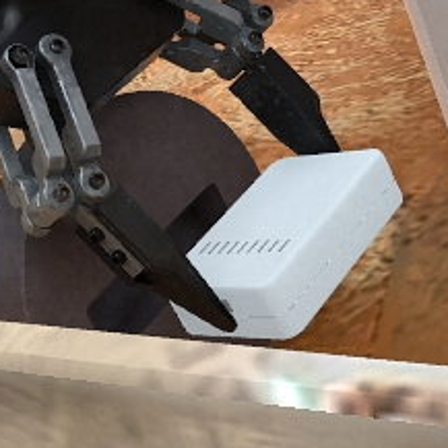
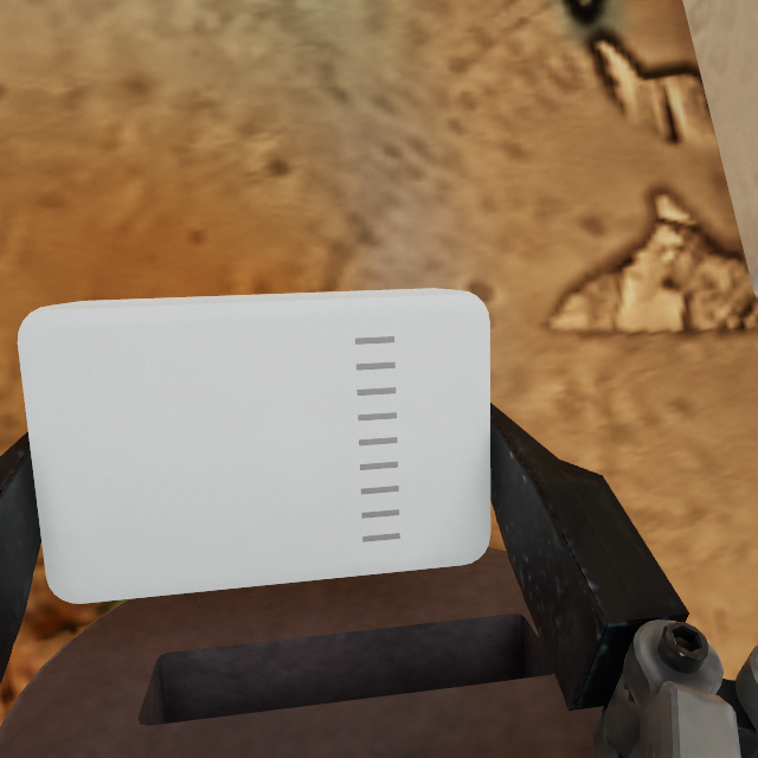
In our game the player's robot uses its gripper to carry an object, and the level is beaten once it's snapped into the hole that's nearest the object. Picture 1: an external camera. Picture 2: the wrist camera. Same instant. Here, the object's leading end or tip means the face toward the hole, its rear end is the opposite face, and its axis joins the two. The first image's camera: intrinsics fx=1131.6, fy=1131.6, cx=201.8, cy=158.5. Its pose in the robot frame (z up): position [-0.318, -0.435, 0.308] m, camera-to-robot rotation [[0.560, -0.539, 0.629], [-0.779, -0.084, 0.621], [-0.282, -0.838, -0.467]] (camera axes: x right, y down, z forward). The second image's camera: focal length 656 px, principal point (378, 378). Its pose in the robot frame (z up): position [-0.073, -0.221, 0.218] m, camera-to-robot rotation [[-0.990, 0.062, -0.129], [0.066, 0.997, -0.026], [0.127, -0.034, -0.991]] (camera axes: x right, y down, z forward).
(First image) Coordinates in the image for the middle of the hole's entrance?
(166, 266)
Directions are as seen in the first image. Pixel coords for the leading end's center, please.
(231, 242)
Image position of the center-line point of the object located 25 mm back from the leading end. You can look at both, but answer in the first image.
(282, 240)
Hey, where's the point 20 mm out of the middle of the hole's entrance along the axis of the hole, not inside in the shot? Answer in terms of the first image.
(204, 265)
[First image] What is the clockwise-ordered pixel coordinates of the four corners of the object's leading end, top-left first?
(273, 160), (295, 205), (184, 332), (157, 283)
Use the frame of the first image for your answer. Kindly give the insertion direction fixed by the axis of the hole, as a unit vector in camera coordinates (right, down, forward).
[-0.71, 0.09, 0.70]
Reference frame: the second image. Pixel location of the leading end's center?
(280, 562)
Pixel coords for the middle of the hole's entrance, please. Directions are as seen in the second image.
(351, 663)
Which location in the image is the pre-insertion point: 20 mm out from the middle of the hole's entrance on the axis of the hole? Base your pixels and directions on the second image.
(347, 572)
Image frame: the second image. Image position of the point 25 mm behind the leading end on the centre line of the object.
(273, 438)
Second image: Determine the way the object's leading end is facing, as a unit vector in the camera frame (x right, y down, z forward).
[0.03, 0.99, 0.16]
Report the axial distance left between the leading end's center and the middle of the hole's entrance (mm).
23.9 mm
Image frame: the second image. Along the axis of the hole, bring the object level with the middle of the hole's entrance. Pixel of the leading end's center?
(288, 673)
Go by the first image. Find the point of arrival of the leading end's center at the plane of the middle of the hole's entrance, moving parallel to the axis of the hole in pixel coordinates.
(185, 244)
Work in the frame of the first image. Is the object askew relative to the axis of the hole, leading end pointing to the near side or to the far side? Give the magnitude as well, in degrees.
0°
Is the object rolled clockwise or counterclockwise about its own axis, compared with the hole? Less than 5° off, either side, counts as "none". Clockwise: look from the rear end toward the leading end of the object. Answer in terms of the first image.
none
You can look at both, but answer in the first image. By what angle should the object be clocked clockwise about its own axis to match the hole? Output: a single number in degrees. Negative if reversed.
1
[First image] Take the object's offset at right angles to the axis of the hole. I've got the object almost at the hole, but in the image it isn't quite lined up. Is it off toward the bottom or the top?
top
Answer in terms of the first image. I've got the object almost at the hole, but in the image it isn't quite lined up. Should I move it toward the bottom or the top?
bottom
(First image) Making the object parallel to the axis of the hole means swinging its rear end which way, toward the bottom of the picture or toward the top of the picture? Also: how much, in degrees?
Up, 1°
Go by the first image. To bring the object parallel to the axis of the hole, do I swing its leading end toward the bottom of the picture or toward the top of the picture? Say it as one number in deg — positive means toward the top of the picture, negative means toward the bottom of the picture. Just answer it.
-1
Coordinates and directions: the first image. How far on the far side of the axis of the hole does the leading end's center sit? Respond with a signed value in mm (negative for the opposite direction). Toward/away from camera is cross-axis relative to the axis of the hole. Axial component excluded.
10.3
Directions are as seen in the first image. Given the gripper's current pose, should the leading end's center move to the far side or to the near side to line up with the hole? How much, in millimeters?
Near side, 10.3 mm
